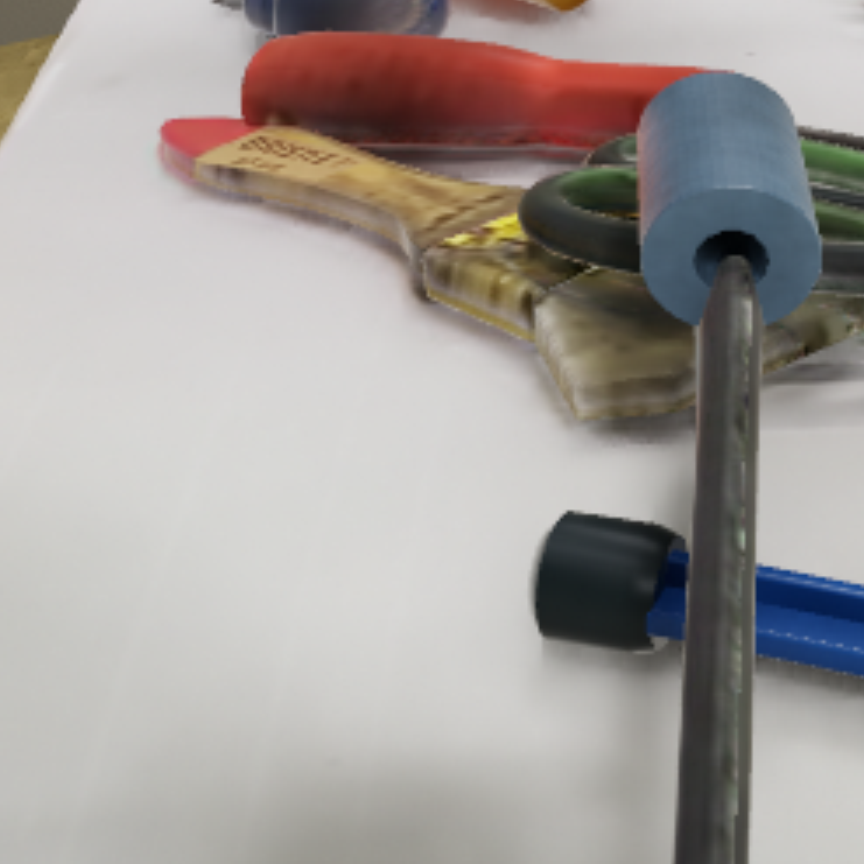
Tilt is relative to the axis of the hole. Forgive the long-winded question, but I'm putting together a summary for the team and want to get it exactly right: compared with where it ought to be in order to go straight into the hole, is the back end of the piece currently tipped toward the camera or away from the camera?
Away
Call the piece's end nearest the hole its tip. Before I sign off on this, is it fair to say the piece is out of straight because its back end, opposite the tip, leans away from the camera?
Yes
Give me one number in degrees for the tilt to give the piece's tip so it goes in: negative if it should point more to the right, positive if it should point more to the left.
+4.4°
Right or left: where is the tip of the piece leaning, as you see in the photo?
right
